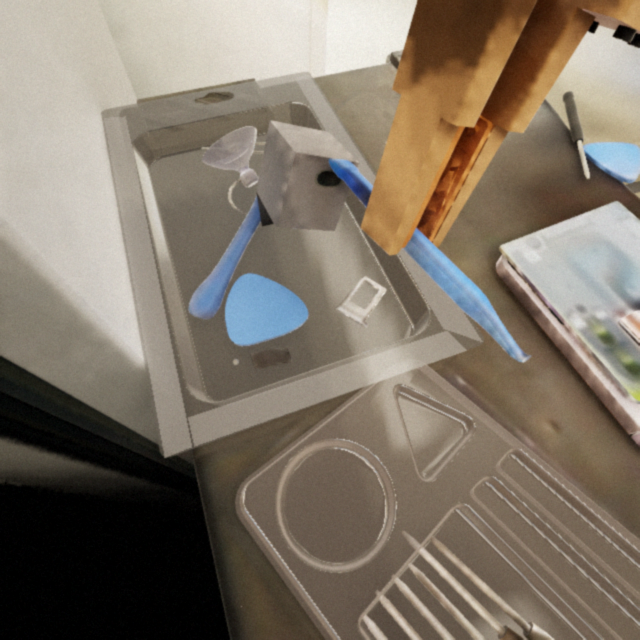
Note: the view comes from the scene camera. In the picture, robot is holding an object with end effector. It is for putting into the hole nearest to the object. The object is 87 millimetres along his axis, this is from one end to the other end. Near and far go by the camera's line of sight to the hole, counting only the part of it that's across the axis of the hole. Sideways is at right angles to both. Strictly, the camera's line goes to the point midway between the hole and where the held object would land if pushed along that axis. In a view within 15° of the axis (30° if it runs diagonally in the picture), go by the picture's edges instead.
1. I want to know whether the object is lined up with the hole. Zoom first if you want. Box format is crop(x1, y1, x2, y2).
crop(280, 80, 400, 200)
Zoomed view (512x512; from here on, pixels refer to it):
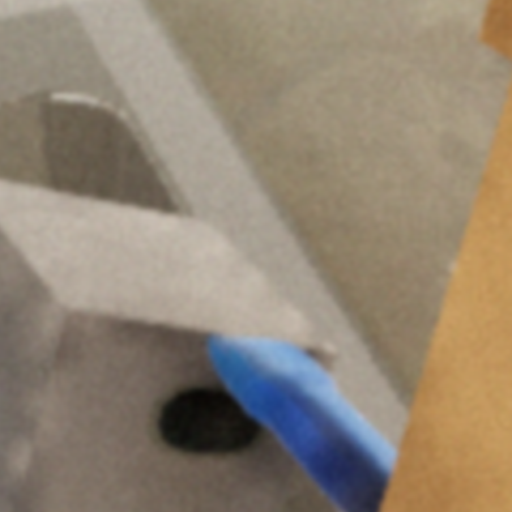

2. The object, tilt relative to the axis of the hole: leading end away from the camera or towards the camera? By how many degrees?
Towards, 13.0°

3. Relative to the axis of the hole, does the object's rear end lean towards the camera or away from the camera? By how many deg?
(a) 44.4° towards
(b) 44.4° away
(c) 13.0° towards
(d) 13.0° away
d

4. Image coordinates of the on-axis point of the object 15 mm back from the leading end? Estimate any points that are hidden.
(346, 450)

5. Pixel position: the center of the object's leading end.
(241, 342)

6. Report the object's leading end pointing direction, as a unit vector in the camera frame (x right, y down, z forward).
[-0.51, -0.73, 0.46]

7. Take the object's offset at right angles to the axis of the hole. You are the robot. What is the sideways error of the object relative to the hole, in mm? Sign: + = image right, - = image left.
+5.9 mm

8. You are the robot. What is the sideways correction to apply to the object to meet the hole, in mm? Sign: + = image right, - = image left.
-5.9 mm

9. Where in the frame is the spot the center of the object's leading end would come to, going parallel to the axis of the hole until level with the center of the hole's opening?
(231, 331)

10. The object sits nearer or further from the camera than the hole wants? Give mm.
Nearer, 4.7 mm.

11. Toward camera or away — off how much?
4.7 mm toward the camera.

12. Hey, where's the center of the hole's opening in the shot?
(211, 422)

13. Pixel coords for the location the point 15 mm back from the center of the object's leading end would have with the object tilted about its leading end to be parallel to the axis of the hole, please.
(320, 428)

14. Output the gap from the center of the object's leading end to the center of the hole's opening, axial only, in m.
0.0021 m

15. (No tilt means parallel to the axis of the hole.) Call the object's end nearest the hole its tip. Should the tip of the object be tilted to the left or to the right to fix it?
The tip should be tilted to the right.
